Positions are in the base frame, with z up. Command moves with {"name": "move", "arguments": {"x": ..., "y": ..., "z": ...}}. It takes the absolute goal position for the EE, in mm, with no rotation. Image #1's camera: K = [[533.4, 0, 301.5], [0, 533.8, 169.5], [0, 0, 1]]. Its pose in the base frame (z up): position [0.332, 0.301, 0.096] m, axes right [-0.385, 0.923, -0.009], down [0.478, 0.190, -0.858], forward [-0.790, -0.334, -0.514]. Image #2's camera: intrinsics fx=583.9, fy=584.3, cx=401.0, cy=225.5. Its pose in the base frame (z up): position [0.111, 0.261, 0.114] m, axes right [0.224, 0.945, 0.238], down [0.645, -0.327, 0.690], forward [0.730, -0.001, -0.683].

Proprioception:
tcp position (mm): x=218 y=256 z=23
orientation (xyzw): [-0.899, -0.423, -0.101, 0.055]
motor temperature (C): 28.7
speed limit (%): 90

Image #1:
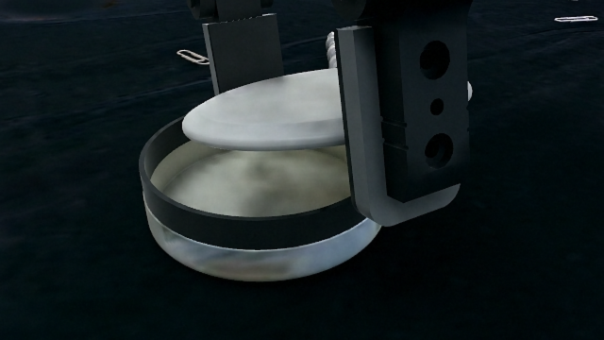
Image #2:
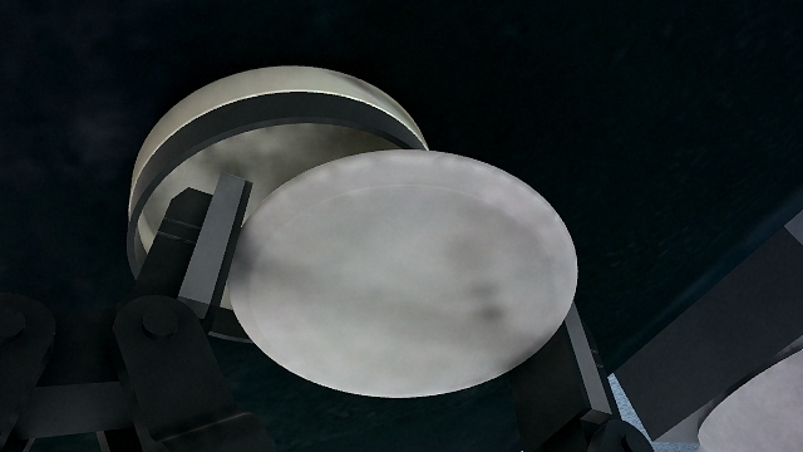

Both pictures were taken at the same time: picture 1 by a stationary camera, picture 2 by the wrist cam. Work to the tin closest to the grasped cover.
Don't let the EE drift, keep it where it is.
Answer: {"name": "move", "arguments": {"x": 218, "y": 256, "z": 23}}

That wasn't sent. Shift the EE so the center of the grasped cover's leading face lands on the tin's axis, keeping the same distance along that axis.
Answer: {"name": "move", "arguments": {"x": 214, "y": 236, "z": 23}}
